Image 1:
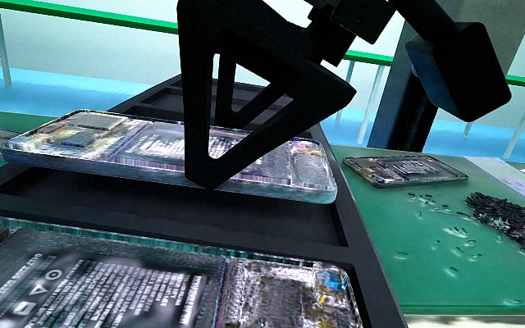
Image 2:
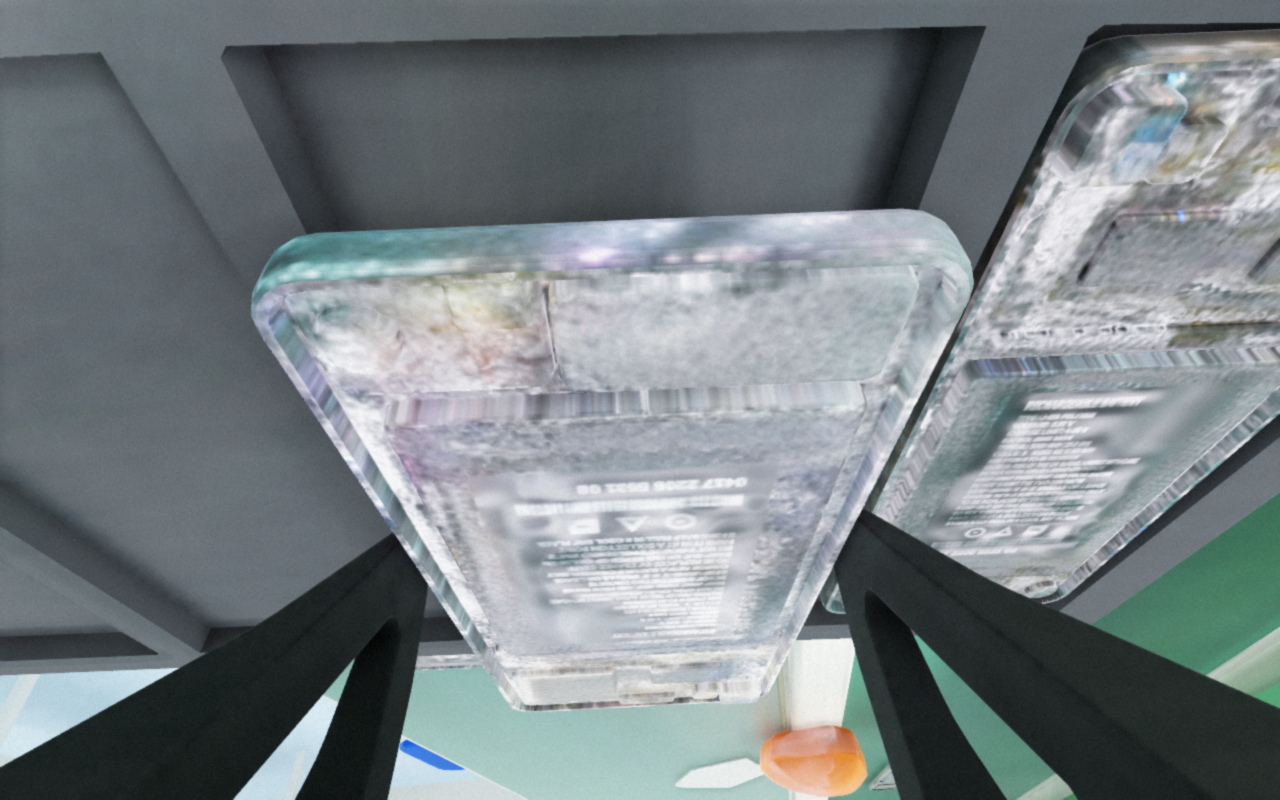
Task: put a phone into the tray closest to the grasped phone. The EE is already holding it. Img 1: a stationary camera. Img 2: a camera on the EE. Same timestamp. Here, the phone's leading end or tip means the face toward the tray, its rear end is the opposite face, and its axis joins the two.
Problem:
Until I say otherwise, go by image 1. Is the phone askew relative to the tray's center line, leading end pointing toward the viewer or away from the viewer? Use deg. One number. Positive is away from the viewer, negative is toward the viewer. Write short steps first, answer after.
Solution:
Leading end at (186, 155)
10 mm back along its center line: (186, 138)
If it were straight, that would be at (187, 139)
The difference has a component of 0.0 px away from the viewer
At about 0.64 px/mm, that's 0.0 / 0.64 = 0.0 mm
Its rear end leans asin(0.0 / 10) = 0° that way
Final answer: 0
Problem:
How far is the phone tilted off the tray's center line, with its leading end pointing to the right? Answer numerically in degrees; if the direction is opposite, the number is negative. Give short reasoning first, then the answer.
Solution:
Leading end at (186, 155)
10 mm back along its center line: (186, 138)
If it were straight, that would be at (187, 139)
The difference has a component of 0.5 px to the left
At about 1.8 px/mm, that's 0.5 / 1.8 = 0.3 mm
Its rear end leans asin(0.3 / 10) = 2° that way, so its leading end points to the right
Final answer: 2
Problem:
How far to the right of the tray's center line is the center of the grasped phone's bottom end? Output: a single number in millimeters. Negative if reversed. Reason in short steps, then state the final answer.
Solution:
Leading end at (186, 155), tray at (190, 182)
Gap along the axis ≈ 18.1 mm
Pushed straight in, it lands at (184, 182)
Its miss has a component of 6.1 px to the left
Scale that way ≈ 1.69 px/mm
Offset = 6.1 / 1.69 = 3.6 mm
Final answer: -3.6
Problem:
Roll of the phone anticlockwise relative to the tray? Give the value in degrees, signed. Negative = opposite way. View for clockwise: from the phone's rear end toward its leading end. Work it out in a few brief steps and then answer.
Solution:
Across its leading end, its midline runs from (44, 136) to (326, 173)
Matched to the tray, that would run from (45, 135) to (326, 173)
So it's rolled about 0°
Final answer: 0
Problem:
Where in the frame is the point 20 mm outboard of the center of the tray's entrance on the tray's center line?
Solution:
(192, 152)
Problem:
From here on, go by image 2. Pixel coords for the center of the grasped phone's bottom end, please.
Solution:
(632, 562)
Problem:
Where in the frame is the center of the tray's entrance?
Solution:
(625, 477)
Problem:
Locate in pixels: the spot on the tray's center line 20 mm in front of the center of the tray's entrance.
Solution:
(629, 563)
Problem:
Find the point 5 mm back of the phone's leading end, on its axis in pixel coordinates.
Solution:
(633, 586)
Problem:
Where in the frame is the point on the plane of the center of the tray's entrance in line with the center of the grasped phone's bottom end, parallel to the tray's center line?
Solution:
(629, 486)
